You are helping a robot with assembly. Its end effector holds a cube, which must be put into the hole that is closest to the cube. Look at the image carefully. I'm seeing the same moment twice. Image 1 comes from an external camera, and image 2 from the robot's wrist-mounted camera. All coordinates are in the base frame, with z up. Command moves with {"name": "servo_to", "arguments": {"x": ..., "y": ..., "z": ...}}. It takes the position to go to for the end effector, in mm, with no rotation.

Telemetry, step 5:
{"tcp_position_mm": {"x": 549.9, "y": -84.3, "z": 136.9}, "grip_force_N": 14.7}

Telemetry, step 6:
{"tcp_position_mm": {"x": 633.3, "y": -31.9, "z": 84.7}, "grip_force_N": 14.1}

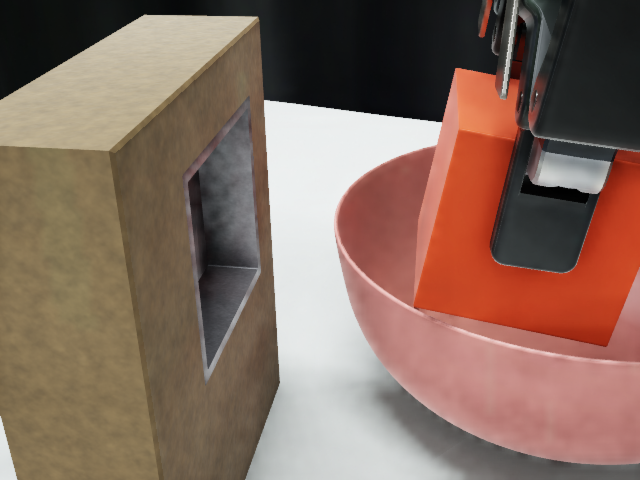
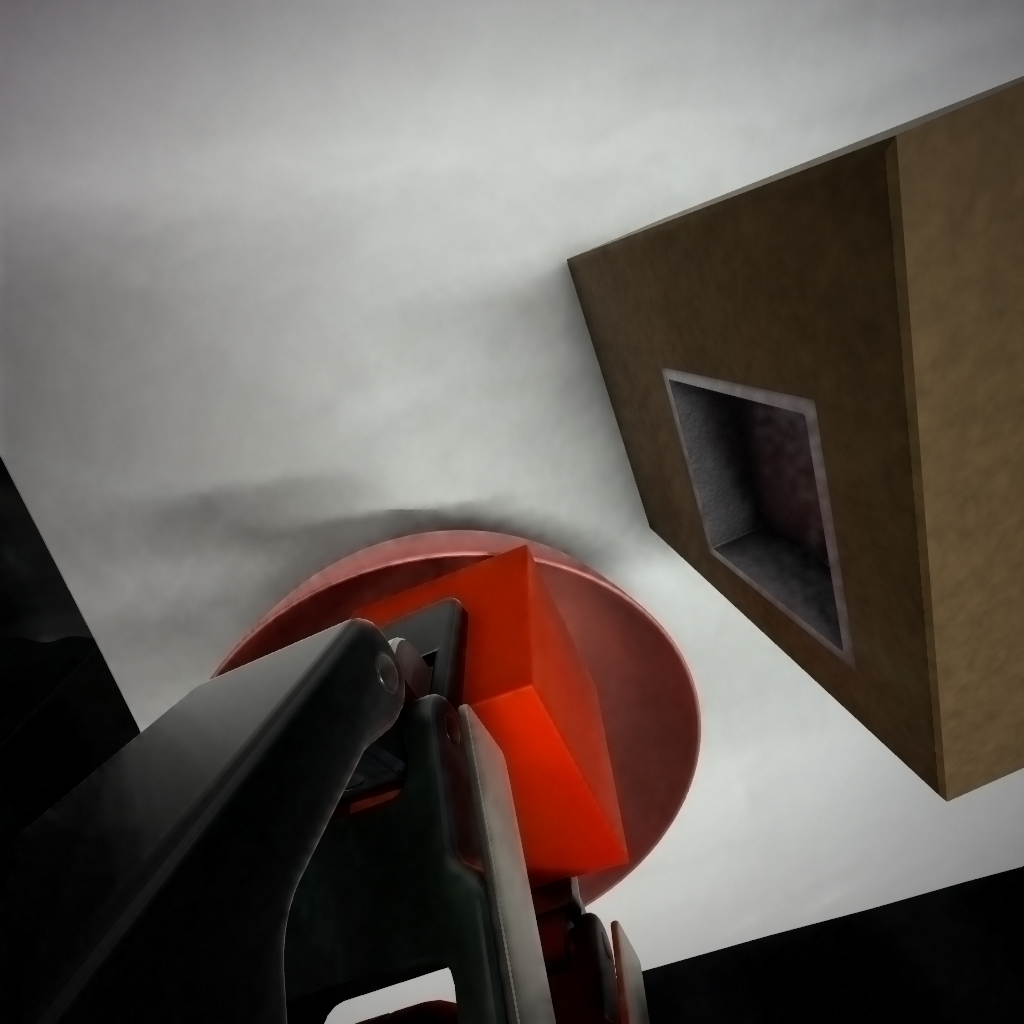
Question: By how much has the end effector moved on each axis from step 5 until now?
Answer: {"x": 83.4, "y": 52.4, "z": -52.2}
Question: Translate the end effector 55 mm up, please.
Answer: {"name": "servo_to", "arguments": {"x": 633.3, "y": -31.9, "z": 139.7}}
